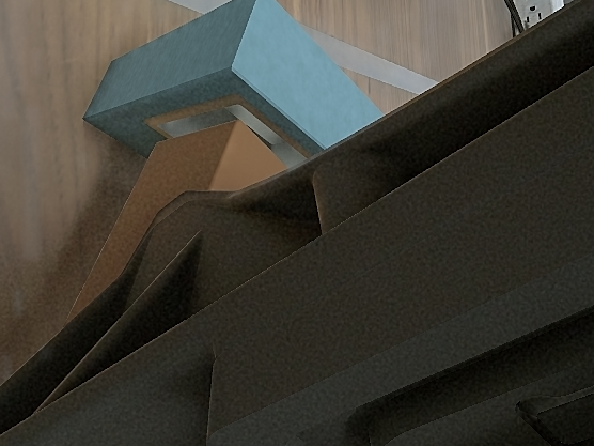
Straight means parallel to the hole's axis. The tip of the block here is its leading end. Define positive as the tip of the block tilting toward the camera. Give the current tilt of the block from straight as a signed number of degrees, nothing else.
-8
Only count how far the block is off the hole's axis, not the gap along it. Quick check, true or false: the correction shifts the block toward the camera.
False
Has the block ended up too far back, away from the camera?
No
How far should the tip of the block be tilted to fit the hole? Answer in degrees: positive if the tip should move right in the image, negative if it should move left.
-2°
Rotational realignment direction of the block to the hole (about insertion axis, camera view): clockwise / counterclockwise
counterclockwise
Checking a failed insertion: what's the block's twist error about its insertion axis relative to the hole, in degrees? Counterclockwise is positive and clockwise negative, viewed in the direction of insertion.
-2°
